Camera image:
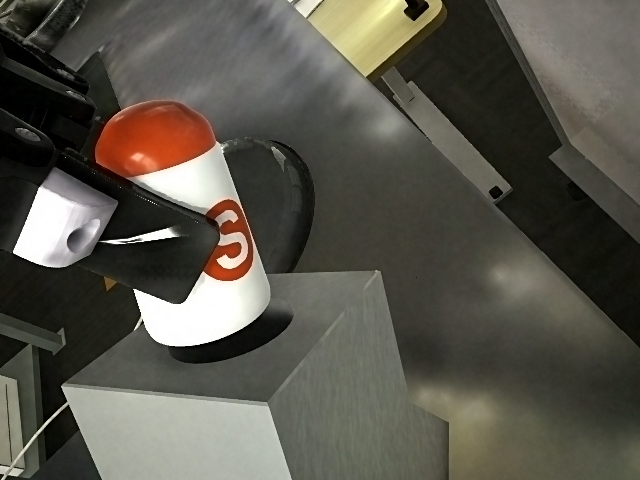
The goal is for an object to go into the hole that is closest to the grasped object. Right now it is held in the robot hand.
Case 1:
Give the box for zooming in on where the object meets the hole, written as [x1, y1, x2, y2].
[0, 20, 390, 410]
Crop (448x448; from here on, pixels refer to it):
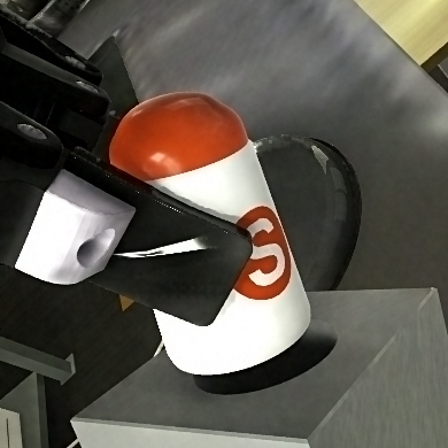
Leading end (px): (241, 333)
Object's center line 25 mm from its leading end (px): (210, 241)
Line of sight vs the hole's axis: 66.1°
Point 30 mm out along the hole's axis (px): (228, 239)
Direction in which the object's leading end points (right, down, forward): [0.21, 0.89, 0.40]
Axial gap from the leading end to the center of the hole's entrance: 5.9 mm
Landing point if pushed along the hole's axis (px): (248, 354)
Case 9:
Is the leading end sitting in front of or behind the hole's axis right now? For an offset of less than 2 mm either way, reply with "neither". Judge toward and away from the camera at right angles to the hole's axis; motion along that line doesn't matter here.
Behind
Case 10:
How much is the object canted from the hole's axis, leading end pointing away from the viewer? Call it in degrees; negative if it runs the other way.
5.4
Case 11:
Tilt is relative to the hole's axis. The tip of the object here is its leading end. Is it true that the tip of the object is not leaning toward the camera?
Yes
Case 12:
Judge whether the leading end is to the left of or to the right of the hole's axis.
Left
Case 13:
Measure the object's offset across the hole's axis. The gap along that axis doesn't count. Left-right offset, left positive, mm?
4.0 mm
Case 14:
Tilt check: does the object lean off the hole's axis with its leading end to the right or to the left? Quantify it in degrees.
0.0°
